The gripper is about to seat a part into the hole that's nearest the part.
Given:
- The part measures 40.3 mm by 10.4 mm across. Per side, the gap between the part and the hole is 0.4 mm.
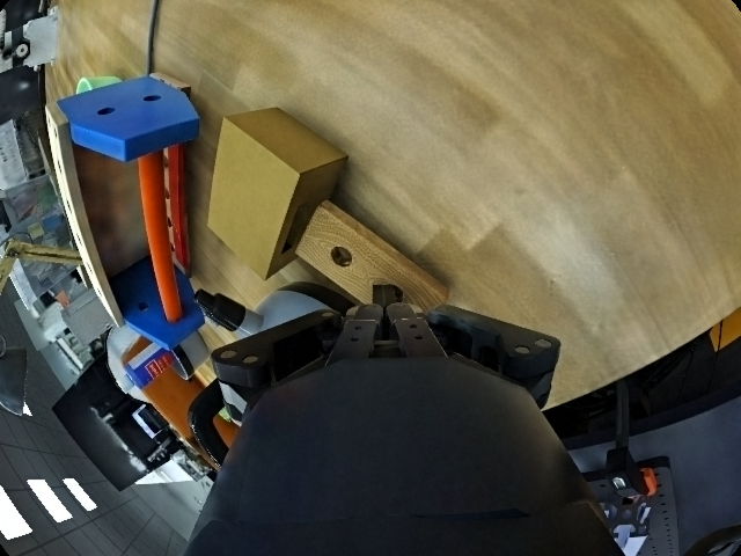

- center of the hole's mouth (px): [295, 228]
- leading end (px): [309, 226]
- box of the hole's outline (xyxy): [280, 199, 311, 254]
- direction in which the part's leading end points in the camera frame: [-0.81, -0.59, -0.05]
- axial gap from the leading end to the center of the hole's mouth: 6 mm
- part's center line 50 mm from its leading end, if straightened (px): [373, 280]

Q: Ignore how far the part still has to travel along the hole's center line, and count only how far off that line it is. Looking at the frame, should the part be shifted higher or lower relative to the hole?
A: Lower

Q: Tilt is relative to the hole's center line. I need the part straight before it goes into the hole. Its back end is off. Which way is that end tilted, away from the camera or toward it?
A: Away from the camera.

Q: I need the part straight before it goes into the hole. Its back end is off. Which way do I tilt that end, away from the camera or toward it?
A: Toward the camera.

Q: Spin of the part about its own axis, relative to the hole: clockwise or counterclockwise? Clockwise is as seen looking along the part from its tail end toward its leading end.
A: clockwise

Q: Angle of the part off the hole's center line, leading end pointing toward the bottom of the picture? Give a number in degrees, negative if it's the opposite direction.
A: 4

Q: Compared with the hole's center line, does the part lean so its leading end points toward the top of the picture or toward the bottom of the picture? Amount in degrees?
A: down, 4°
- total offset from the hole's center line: 6 mm
